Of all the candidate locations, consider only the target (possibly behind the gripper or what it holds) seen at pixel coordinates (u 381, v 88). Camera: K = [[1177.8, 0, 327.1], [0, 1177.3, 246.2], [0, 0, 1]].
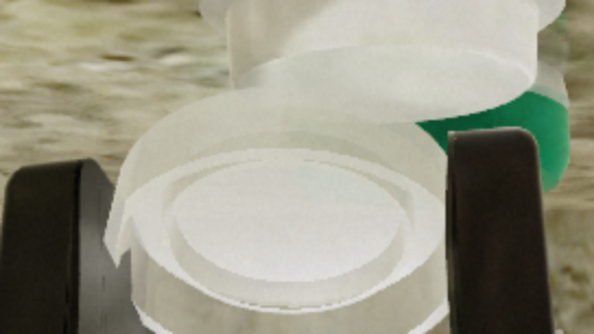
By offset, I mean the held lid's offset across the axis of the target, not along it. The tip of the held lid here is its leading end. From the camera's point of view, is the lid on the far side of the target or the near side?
The far side
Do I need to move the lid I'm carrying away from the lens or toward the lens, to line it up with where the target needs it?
I need to move it toward the lens.
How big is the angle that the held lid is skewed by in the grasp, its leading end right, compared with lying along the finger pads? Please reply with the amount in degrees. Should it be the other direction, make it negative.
-1
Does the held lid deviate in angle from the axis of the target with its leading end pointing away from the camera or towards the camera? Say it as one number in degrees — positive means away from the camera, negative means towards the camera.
28
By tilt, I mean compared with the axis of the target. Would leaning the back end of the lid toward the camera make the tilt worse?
Yes
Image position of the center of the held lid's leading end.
(288, 206)
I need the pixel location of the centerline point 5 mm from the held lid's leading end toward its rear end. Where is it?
(287, 251)
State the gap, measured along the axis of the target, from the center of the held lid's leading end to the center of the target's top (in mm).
10 mm
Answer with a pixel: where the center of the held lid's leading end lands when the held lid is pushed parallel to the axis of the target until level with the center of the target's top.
(289, 99)
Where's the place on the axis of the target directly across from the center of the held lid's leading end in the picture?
(381, 199)
